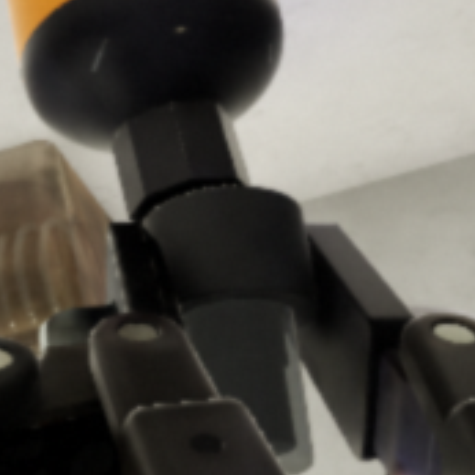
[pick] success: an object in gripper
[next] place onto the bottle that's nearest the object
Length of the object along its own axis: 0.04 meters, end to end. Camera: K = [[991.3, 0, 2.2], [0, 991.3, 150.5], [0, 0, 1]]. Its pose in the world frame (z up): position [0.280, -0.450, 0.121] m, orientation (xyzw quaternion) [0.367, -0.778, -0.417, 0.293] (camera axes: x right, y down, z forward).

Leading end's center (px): (220, 220)
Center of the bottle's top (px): (190, 205)
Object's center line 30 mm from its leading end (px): (246, 401)
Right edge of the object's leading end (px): (301, 208)
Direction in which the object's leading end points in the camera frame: [-0.02, -0.87, 0.50]
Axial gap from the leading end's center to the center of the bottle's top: 3.0 mm
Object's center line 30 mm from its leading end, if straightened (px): (271, 400)
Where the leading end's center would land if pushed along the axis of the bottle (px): (215, 203)
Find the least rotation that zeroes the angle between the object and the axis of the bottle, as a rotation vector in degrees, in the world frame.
[6, -5, 0]
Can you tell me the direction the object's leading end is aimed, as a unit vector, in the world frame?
[-0.09, -0.10, -0.99]
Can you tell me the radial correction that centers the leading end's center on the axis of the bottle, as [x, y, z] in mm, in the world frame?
[3.0, 3.3, 0.0]
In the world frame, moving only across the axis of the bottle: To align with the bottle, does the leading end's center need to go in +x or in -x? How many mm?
+x, 3.0 mm
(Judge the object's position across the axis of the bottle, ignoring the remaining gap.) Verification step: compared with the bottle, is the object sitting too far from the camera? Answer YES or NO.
YES
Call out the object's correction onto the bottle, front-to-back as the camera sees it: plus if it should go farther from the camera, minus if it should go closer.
-1.8 mm
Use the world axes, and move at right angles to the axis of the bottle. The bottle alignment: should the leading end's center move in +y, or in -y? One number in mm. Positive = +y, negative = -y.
3.3
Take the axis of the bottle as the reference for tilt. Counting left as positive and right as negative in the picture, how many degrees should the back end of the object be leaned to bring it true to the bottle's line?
-7°
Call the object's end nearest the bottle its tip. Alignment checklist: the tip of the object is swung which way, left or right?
right
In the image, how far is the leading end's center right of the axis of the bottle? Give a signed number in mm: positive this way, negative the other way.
4.1
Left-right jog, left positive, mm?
4.1 mm
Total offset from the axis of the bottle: 4.5 mm
